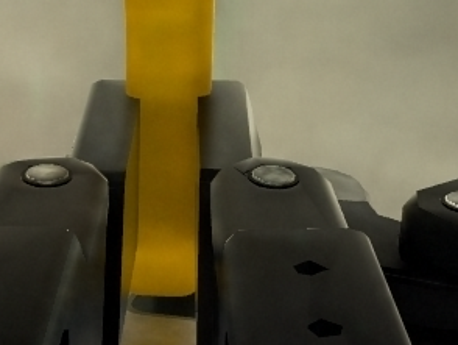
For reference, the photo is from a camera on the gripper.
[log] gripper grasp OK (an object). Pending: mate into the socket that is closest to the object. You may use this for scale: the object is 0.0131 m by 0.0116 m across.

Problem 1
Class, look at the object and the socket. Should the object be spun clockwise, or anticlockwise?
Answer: clockwise
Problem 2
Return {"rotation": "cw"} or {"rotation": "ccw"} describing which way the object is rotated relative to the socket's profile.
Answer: {"rotation": "ccw"}
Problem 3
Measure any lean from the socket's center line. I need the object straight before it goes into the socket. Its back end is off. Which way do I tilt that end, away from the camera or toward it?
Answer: Away from the camera.
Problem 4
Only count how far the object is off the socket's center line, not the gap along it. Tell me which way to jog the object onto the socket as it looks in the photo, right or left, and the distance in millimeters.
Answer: Right, 4 millimeters
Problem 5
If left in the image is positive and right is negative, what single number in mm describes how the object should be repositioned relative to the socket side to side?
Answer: -4 mm
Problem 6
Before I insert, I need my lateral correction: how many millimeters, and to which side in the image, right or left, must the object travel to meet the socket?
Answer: 4 mm, right
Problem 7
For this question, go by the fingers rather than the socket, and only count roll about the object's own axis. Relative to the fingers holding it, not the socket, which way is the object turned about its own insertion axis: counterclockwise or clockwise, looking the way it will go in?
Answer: Clockwise
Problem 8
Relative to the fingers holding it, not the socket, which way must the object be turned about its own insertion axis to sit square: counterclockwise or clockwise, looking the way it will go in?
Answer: Counterclockwise
